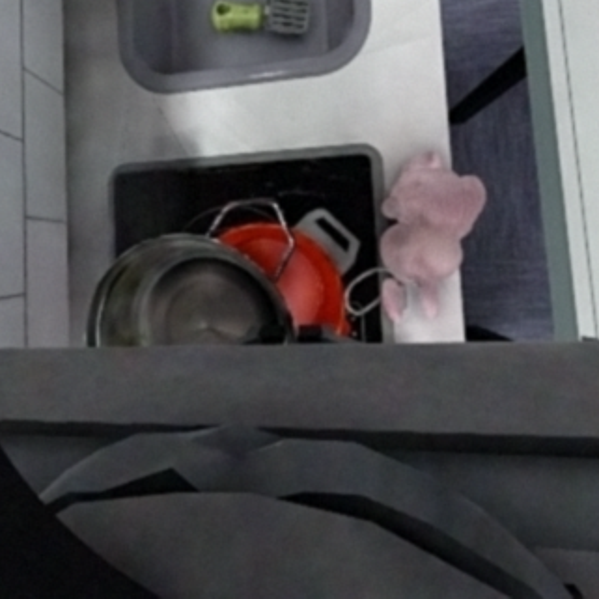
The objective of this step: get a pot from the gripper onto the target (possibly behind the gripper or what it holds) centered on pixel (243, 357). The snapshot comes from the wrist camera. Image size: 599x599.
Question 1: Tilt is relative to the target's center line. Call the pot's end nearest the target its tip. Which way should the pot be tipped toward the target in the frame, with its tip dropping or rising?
dropping

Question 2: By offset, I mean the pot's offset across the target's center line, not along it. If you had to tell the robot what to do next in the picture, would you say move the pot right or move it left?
I'd say move it right.

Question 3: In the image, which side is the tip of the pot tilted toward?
Right

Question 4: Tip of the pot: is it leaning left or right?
Right.

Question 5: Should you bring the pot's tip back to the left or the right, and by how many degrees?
The left, 6°

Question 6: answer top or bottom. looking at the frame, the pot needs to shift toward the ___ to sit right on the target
bottom

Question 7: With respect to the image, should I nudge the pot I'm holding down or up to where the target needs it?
down
